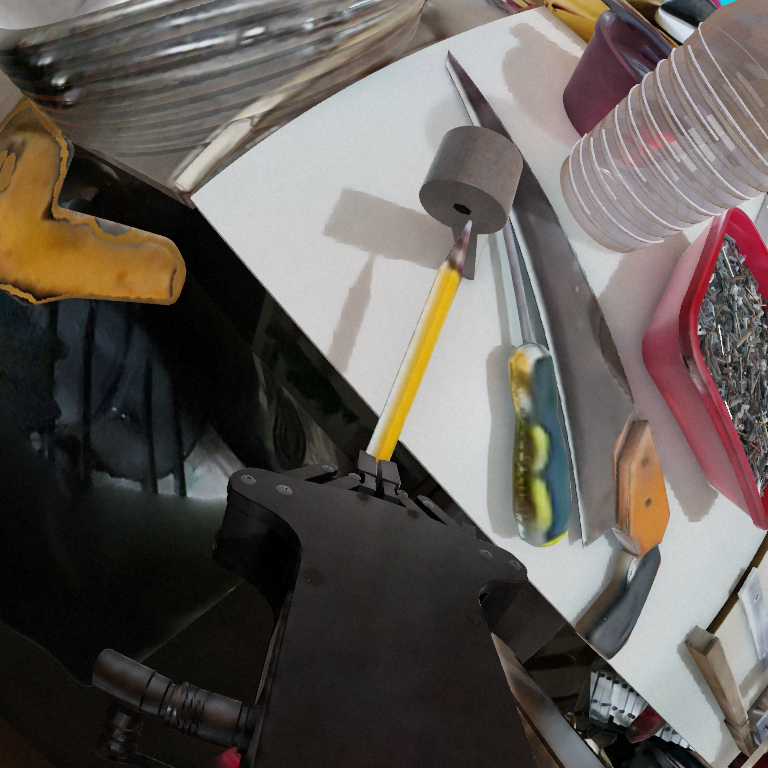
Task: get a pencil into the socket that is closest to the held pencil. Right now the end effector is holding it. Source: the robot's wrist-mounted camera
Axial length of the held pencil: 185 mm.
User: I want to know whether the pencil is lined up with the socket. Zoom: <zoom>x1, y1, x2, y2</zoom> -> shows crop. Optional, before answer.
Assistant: <zoom>430, 170, 540, 280</zoom>
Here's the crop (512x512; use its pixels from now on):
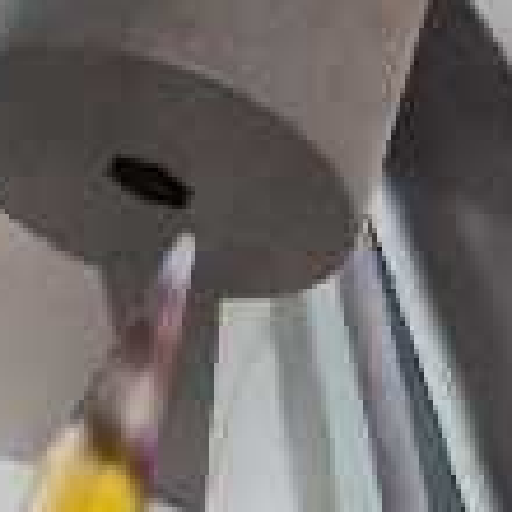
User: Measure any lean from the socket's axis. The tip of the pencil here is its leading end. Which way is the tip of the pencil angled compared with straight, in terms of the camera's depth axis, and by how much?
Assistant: Toward the camera, 6°
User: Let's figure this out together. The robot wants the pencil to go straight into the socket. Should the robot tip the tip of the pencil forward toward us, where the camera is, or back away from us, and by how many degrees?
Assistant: Back away from us, 6 degrees.
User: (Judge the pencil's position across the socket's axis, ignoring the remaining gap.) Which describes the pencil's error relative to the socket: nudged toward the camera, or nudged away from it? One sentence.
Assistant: It's nudged away from the camera.
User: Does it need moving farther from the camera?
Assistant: No.
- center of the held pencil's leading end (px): (188, 236)
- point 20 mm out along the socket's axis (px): (86, 361)
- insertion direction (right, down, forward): [0.35, -0.93, 0.08]
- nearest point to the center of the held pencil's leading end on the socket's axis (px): (148, 189)
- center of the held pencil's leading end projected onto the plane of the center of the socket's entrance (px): (190, 229)
